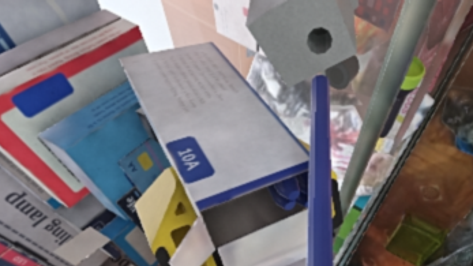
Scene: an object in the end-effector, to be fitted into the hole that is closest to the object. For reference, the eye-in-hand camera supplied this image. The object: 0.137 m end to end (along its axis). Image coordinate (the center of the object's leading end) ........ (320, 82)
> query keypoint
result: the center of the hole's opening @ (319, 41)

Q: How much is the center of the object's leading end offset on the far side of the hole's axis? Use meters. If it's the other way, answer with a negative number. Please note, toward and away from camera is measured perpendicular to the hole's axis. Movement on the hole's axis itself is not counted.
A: 0.0075

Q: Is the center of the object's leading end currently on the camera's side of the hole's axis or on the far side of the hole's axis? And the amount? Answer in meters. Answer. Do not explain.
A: Far side, 0.0075 m

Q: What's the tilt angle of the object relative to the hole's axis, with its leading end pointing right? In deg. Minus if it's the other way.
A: -0.1

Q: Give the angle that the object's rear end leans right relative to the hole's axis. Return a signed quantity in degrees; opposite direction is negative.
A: 0.1

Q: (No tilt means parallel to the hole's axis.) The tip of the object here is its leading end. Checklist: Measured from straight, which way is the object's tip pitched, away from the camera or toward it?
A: The tip is pitched 6.6° toward the camera.

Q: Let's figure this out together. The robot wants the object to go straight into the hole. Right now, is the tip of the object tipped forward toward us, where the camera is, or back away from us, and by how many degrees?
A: Forward toward us, 6.6 degrees.
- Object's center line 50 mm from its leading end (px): (320, 183)
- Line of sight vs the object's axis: 42.6 degrees
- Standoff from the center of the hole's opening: 0.0166 m
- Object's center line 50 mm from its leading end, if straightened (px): (319, 174)
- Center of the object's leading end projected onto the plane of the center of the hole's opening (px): (320, 58)
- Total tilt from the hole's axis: 6.6 degrees
